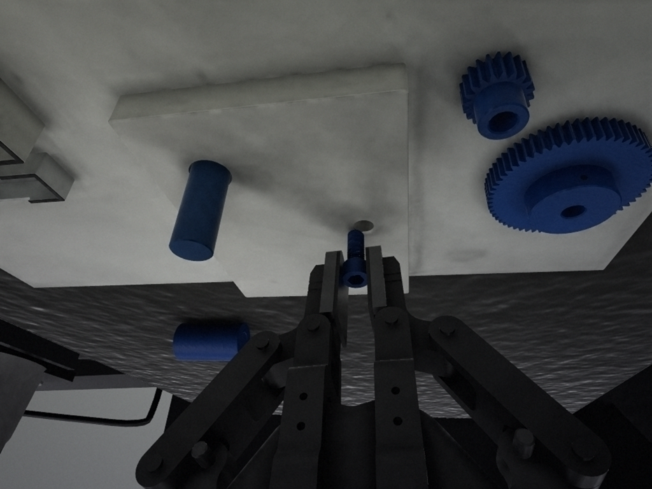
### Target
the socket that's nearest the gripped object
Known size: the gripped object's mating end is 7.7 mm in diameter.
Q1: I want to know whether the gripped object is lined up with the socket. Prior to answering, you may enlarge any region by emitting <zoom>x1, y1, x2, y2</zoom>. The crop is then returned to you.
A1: <zoom>310, 210, 410, 310</zoom>
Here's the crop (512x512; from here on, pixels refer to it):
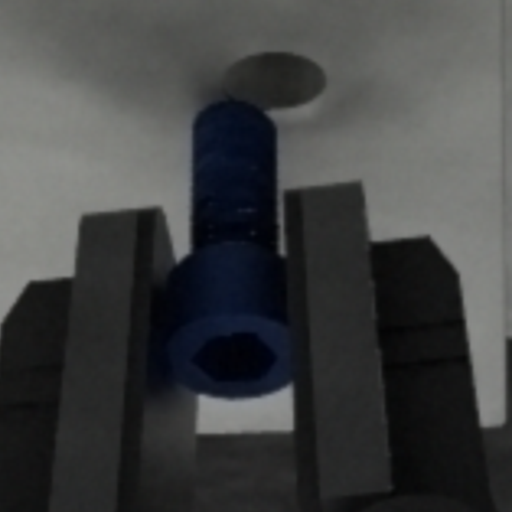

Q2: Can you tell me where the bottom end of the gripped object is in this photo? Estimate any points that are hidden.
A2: (234,127)

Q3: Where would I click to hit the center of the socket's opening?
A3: (275,82)

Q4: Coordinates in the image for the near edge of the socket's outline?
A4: (275,54)

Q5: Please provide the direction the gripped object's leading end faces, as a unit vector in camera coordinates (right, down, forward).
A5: [0.04, -0.74, 0.67]

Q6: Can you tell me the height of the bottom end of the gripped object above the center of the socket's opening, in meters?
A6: 0.002 m

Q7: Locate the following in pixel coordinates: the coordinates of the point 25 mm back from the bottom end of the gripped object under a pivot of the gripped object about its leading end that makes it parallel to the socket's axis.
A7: (230,373)

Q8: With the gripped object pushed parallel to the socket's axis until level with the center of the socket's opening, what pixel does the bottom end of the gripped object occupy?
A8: (234,106)

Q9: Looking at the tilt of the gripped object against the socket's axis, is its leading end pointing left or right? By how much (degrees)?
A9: left, 1 degree

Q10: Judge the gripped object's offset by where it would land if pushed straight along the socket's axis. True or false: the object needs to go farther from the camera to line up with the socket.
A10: False

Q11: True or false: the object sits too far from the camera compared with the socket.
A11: True

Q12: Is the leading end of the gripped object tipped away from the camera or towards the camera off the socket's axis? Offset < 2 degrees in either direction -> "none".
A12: away

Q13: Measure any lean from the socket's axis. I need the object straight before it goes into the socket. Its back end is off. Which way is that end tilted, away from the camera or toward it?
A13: Toward the camera.
